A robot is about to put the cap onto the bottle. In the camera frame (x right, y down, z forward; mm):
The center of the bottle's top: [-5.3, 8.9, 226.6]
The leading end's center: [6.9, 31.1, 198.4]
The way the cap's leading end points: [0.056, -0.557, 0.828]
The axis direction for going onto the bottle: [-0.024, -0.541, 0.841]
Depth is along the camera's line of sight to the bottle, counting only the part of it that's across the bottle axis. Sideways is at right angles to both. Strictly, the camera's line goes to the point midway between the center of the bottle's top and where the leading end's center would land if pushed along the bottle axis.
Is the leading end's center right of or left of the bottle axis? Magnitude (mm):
11.3 mm right
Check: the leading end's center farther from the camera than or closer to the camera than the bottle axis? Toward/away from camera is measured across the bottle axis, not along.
farther
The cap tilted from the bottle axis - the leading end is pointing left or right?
right
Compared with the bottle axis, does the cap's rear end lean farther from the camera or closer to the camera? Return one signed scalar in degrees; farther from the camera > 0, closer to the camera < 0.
1
